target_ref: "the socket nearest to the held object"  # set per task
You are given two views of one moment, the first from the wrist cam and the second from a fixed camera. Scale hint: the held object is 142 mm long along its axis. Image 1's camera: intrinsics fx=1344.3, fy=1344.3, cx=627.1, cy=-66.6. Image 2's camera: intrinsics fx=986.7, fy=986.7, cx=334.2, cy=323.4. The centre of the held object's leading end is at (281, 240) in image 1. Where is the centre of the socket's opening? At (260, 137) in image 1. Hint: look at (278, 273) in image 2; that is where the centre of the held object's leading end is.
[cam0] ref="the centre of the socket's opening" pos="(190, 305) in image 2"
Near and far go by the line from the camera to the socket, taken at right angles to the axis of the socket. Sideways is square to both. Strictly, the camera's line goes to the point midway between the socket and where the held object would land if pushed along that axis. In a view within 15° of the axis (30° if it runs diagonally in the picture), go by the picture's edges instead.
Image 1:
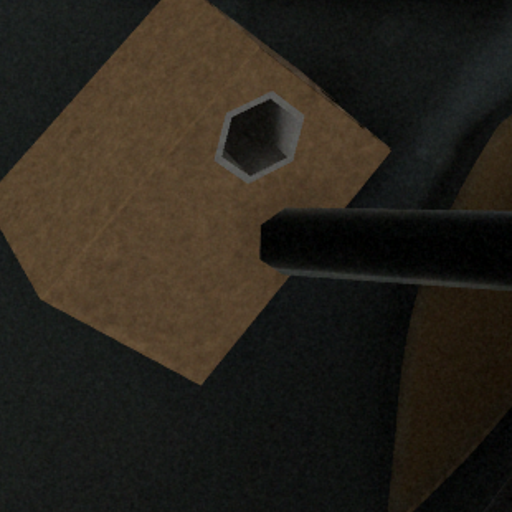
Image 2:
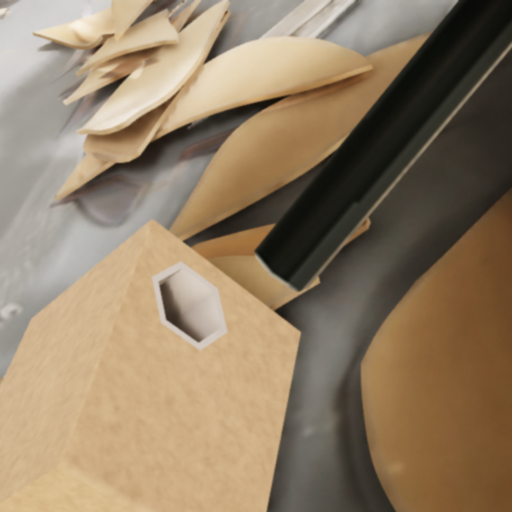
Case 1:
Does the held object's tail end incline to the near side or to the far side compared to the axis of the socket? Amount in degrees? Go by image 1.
8° to the near side
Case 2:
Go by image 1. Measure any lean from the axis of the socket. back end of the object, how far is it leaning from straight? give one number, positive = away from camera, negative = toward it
-8°
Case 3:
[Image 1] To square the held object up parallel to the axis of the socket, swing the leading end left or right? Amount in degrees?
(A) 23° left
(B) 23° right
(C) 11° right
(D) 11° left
B
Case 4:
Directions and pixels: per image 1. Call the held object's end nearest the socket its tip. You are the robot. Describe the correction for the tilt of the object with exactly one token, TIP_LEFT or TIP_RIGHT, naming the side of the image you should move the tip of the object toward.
TIP_RIGHT
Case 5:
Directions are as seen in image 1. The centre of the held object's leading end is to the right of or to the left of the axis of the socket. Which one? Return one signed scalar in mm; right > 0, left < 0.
-7.7
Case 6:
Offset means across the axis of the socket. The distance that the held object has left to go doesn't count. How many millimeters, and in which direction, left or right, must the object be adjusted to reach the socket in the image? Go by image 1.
7.7 mm, right
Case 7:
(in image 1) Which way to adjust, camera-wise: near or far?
Near.
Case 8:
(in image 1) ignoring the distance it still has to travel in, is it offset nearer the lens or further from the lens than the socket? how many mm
further from the lens, 1.0 mm
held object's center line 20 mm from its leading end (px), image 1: (374, 244)
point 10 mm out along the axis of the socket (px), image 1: (287, 163)
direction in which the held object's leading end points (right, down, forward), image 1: [-0.75, 0.12, 0.65]
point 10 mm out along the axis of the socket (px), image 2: (234, 273)
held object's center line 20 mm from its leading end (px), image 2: (377, 153)
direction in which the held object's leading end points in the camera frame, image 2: [-0.63, 0.73, 0.26]
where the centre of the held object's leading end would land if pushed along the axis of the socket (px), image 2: (178, 342)
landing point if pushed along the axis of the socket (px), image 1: (224, 178)
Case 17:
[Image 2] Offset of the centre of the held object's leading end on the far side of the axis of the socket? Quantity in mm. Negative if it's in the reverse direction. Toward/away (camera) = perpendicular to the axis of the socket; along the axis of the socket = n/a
-7.0
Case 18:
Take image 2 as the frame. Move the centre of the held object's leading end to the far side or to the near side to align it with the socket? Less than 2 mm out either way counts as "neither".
far side
